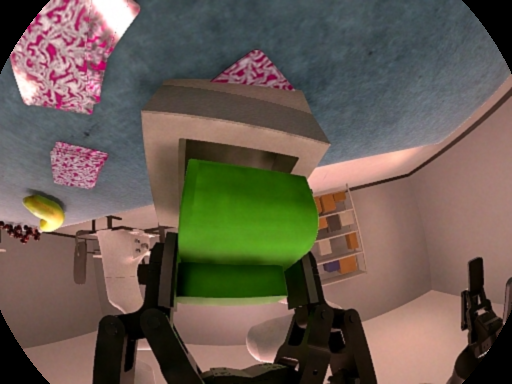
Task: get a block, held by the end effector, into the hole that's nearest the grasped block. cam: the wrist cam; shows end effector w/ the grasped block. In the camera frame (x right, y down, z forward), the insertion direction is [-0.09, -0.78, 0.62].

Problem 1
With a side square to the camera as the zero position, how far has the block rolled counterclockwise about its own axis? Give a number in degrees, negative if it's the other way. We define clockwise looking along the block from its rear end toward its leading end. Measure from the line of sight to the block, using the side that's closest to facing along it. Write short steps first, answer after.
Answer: Across its leading end, its midline runs from (186, 199) to (284, 209)
Square to the camera, that would run from (188, 207) to (287, 202)
So it's rolled about 15° clockwise
=> -15

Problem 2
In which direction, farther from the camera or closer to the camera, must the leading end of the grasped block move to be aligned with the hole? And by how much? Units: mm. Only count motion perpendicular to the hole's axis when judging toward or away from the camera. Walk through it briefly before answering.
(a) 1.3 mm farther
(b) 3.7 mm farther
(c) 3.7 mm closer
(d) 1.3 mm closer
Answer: Leading end at (237, 205), hole at (230, 188)
Gap along the axis ≈ 10.1 mm
Pushed straight in, it lands at (237, 192)
Its miss has a component of 3.8 px farther from the camera
Scale that way ≈ 1.02 px/mm
Offset = 3.8 / 1.02 = 3.7 mm
=> c

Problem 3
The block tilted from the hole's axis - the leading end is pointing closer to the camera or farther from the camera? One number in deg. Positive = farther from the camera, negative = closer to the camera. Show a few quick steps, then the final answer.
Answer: If it were straight, the block would be seen about 55° from end-on
It's seen about 53° from end-on
Its rear end leans 55 - 53 = 2° closer to the camera, so its leading end points farther from the camera
=> 2

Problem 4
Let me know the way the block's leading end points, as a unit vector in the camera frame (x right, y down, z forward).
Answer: [-0.10, -0.75, 0.65]

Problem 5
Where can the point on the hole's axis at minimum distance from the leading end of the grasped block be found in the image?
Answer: (230, 202)
